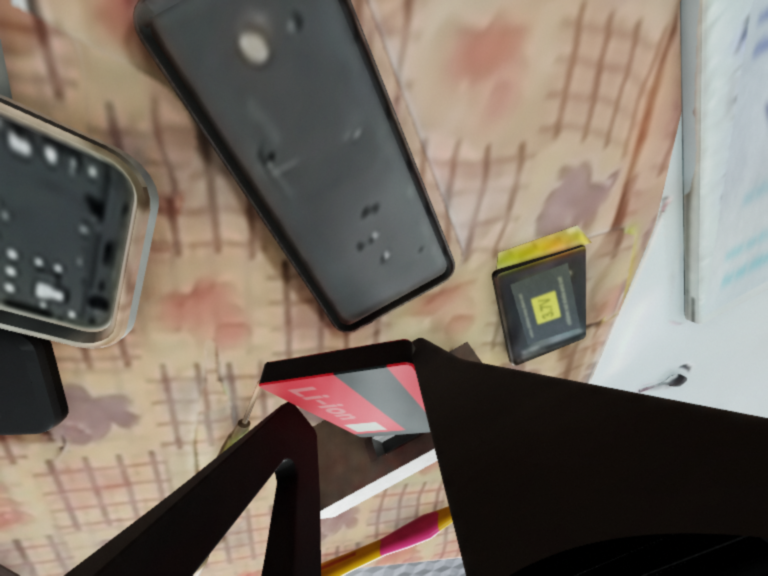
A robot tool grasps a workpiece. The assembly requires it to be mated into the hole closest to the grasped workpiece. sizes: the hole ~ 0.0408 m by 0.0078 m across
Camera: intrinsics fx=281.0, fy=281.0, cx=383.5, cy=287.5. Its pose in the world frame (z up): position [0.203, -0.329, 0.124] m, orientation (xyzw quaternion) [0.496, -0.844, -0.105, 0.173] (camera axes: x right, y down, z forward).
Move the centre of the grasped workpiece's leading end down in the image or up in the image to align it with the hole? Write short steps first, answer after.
Leading end at (406, 425), hole at (416, 424)
Gap along the axis ≈ 7.8 mm
Pushed straight in, it lands at (411, 429)
Its miss has a component of 4.5 px down in the image
Scale that way ≈ 2.63 px/mm
Offset = 4.5 / 2.63 = 1.7 mm
=> up
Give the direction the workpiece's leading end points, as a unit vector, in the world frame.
[-0.91, -0.01, -0.41]
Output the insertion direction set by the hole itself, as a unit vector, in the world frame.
[-0.90, 0.00, -0.45]
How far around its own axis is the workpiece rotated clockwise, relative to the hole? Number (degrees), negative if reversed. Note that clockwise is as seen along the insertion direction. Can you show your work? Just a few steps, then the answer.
Across its leading end, its midline runs from (405, 417) to (406, 434)
Matched to the hole, that would run from (403, 418) to (409, 433)
So it's rolled about 22° clockwise
=> +22
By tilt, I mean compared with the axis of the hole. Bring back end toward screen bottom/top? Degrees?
Toward screen bottom, 2°
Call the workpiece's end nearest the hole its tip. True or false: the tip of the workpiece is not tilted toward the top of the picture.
True
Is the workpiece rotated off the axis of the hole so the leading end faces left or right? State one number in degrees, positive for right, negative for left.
+1
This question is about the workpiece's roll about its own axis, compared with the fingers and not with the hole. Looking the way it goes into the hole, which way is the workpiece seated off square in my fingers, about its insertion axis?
Clockwise
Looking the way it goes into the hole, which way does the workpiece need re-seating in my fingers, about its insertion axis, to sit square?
Counterclockwise
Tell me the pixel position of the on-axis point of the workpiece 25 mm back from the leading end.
(385, 408)
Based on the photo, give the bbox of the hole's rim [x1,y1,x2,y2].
[371, 392, 464, 457]
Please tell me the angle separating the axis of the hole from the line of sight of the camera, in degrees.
16
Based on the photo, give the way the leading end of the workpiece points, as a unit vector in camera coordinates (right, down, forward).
[0.34, 0.59, 0.74]
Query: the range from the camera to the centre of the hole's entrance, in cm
13.2 cm
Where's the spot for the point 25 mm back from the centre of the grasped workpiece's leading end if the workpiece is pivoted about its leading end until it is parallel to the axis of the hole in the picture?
(386, 411)
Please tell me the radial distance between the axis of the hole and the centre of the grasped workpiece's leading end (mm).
3.1
